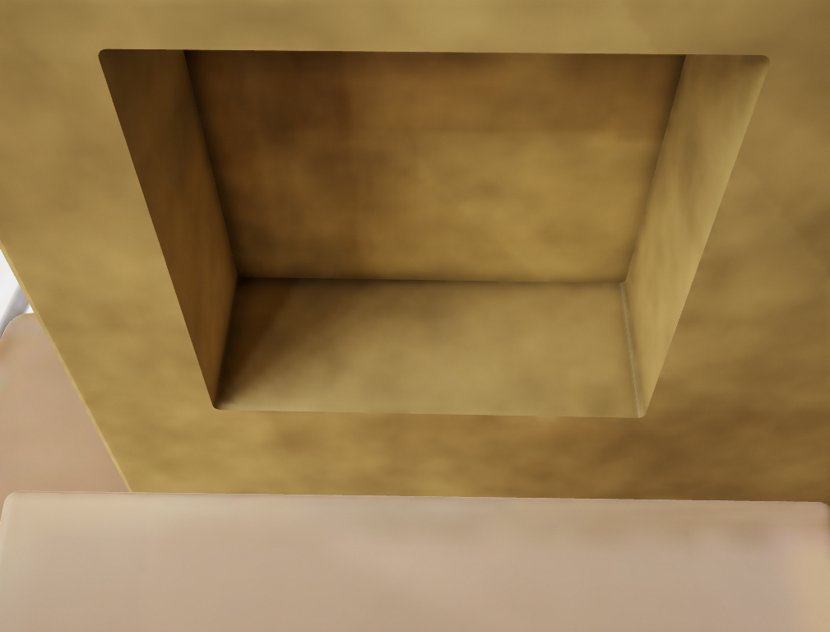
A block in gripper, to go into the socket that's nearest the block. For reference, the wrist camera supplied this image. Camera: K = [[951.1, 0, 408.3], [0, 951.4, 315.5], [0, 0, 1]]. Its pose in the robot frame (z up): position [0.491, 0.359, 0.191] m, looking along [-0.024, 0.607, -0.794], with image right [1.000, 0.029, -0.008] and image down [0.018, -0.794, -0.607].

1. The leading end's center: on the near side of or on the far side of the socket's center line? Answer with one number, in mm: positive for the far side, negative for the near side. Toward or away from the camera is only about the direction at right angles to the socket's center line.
3.9

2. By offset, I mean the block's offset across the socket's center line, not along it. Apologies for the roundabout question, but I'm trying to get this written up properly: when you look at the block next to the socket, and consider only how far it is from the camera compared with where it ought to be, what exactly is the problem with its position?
It's too far from the camera

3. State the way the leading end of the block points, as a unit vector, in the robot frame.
[-0.01, 0.98, 0.21]

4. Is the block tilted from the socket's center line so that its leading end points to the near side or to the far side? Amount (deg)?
near side, 12 degrees

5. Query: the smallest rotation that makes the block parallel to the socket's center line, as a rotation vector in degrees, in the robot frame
[-12, 0, -1]

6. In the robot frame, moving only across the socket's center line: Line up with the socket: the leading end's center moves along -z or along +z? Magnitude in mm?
+z, 3.9 mm

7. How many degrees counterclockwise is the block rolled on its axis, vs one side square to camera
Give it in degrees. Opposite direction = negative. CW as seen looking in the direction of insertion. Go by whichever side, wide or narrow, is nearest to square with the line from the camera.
0

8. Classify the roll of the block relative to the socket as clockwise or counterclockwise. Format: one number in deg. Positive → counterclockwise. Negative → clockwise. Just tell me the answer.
0

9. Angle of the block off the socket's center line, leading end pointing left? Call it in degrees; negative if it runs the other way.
1

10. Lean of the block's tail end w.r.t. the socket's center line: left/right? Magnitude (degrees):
right, 1 degree
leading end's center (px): (417, 570)
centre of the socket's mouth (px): (429, 273)
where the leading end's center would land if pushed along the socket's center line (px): (424, 294)
